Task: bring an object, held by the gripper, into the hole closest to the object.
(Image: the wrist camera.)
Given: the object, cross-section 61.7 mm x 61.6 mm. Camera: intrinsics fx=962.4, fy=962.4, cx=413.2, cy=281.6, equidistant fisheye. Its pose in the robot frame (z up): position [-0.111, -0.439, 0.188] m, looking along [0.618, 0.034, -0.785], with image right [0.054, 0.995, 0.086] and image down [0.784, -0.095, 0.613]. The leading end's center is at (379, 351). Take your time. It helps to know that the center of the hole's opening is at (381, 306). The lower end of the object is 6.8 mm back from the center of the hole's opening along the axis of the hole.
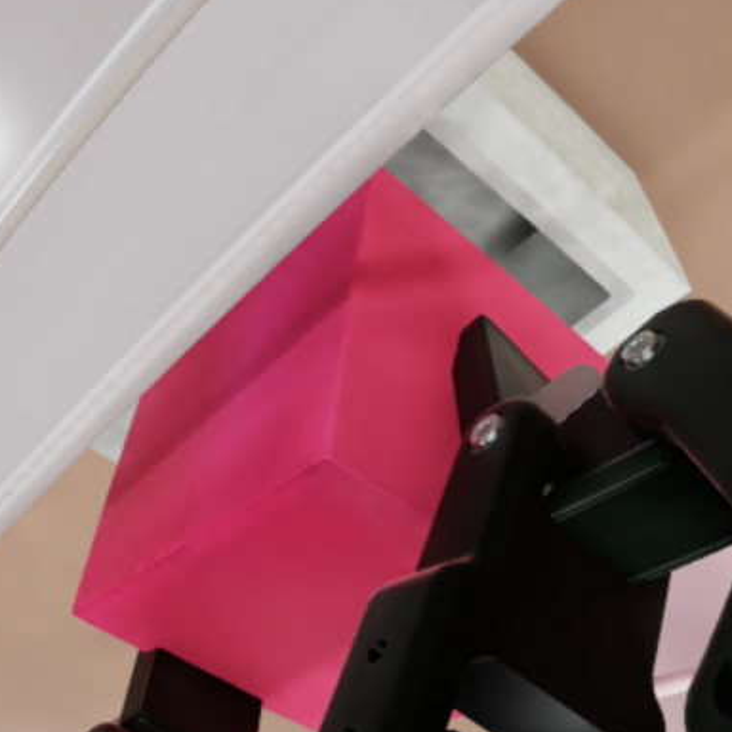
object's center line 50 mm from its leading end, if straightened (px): (399, 568)

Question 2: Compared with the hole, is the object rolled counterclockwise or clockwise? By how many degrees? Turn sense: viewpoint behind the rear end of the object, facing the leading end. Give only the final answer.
counterclockwise, 1°
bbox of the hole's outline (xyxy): [145, 90, 612, 464]

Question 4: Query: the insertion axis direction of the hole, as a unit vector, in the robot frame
[0.00, 0.00, -1.00]

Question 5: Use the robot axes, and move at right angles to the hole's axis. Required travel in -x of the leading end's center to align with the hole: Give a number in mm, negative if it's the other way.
5.2

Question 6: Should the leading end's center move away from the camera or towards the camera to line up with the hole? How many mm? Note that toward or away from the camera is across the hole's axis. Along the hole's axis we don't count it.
towards, 5.2 mm
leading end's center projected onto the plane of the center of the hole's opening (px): (377, 327)

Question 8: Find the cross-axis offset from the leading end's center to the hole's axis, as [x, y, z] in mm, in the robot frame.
[-5.2, 1.2, 0.0]

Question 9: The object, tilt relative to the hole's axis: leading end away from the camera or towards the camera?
towards
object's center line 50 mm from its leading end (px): (353, 575)

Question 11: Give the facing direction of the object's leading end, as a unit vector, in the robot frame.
[-0.03, 0.14, -0.99]

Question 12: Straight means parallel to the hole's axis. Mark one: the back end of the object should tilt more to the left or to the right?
right

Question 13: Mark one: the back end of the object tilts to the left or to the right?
left
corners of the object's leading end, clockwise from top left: (157, 341), (372, 155), (608, 358), (384, 491)
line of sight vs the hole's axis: 39°
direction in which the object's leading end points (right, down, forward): [0.05, -0.64, 0.76]
